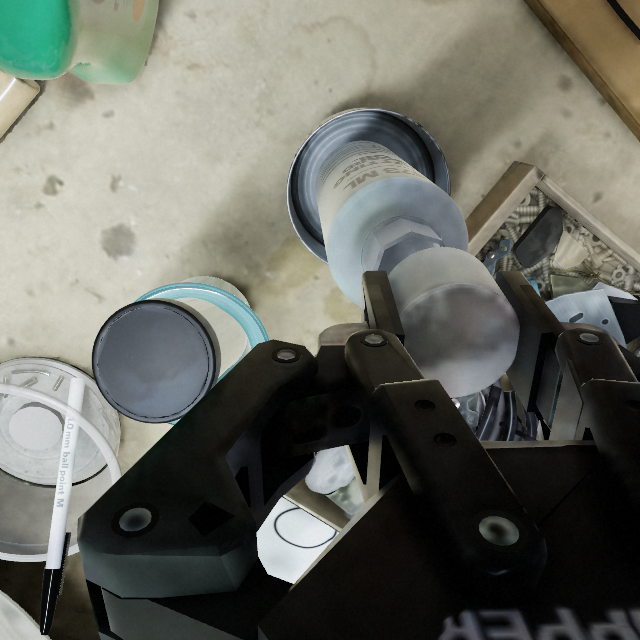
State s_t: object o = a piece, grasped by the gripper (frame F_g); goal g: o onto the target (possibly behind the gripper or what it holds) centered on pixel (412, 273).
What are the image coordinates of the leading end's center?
(436, 300)
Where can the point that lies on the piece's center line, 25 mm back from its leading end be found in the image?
(455, 343)
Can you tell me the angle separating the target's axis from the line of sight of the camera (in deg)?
20 deg
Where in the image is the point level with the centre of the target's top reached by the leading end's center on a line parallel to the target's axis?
(421, 275)
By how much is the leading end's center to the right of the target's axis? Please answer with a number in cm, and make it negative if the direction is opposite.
0.27
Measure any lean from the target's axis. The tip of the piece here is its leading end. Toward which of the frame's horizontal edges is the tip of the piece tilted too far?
Toward the top edge
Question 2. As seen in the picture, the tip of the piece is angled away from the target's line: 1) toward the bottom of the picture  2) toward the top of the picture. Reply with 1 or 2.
2
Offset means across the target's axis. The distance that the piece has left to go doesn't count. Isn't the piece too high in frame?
No
